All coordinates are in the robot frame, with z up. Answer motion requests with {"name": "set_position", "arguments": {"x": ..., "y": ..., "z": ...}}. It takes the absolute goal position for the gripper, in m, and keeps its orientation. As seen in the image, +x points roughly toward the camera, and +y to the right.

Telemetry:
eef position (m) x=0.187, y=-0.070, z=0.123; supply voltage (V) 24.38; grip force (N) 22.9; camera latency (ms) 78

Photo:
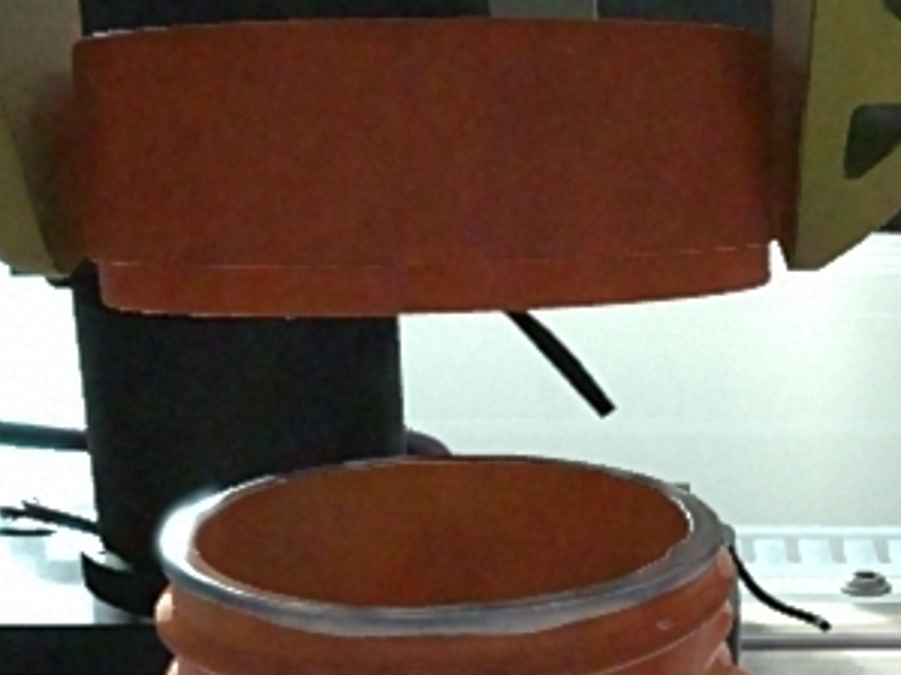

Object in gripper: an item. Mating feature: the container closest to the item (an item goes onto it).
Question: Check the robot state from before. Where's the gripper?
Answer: x=0.187, y=-0.070, z=0.123
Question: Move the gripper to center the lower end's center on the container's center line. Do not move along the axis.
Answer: {"name": "set_position", "arguments": {"x": 0.197, "y": -0.069, "z": 0.123}}
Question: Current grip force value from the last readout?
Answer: 22.9 N
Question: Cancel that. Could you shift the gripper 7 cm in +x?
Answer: {"name": "set_position", "arguments": {"x": 0.257, "y": -0.070, "z": 0.123}}
